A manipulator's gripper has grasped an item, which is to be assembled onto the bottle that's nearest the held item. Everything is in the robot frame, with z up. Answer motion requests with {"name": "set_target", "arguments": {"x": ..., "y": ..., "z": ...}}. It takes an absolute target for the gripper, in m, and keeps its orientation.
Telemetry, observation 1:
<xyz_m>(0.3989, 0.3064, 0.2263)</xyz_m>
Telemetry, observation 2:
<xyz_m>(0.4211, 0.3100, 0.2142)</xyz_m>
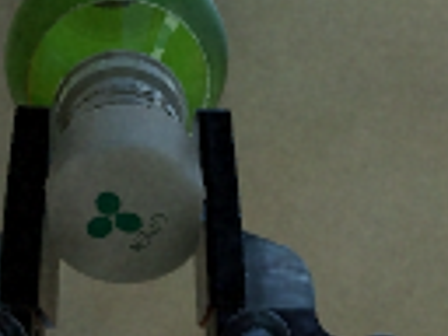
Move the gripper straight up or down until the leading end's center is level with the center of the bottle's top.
{"name": "set_target", "arguments": {"x": 0.4211, "y": 0.3100, "z": 0.2021}}
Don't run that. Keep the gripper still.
{"name": "set_target", "arguments": {"x": 0.4211, "y": 0.3100, "z": 0.2142}}
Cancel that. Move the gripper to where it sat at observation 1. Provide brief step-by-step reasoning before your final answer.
Now at (0.4211, 0.3100, 0.2142)
Move by (-0.0222, -0.0036, 0.0121)
x: 0.4211 - 0.0222 = 0.3989
y: 0.3100 - 0.0036 = 0.3064
z: 0.2142 + 0.0121 = 0.2263
So: {"name": "set_target", "arguments": {"x": 0.3989, "y": 0.3064, "z": 0.2263}}
